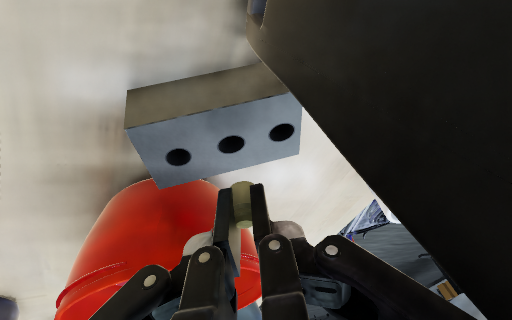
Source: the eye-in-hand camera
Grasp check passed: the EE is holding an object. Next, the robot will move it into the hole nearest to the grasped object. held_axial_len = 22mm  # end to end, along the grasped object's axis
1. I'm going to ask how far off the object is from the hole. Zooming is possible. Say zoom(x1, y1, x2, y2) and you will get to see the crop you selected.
zoom(160, 100, 320, 260)
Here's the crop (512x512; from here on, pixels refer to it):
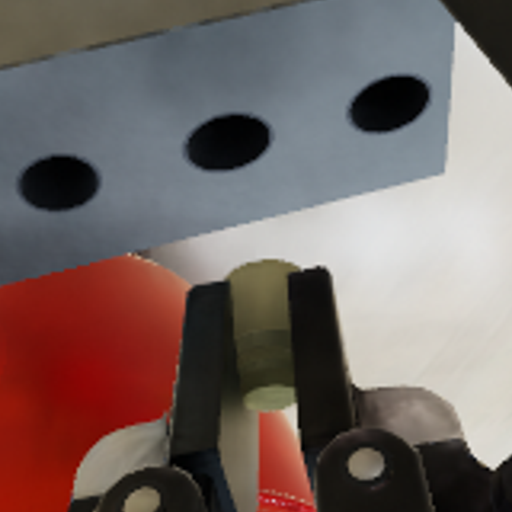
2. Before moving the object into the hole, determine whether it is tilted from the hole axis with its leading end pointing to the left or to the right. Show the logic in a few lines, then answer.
Leading end at (264, 279)
20 mm back along its center line: (271, 388)
If it were straight, that would be at (296, 386)
The difference has a component of 23.8 px to the left
At about 6.89 px/mm, that's 23.8 / 6.89 = 3.5 mm
Its back end leans asin(3.5 / 20) = 10° that way, so its leading end points to the right
=> Right
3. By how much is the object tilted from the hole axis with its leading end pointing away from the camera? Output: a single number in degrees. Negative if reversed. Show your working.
If it were straight, the object would be seen about 54° from end-on
It's seen about 52° from end-on
Its back end leans 54 - 52 = 2° nearer to the camera, so its leading end points further from the camera
=> 2
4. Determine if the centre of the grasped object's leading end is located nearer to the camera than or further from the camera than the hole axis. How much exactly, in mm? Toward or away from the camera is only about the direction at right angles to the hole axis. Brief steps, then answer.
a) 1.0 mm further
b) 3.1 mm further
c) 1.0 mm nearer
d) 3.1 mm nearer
Leading end at (264, 279), hole at (228, 143)
Gap along the axis ≈ 29.1 mm
Pushed straight in, it lands at (228, 156)
Its miss has a component of 12.2 px further from the camera
Scale that way ≈ 3.91 px/mm
Offset = 12.2 / 3.91 = 3.1 mm
=> b
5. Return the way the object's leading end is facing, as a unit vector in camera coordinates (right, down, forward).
[-0.08, -0.72, 0.69]
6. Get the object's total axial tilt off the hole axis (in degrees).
10°
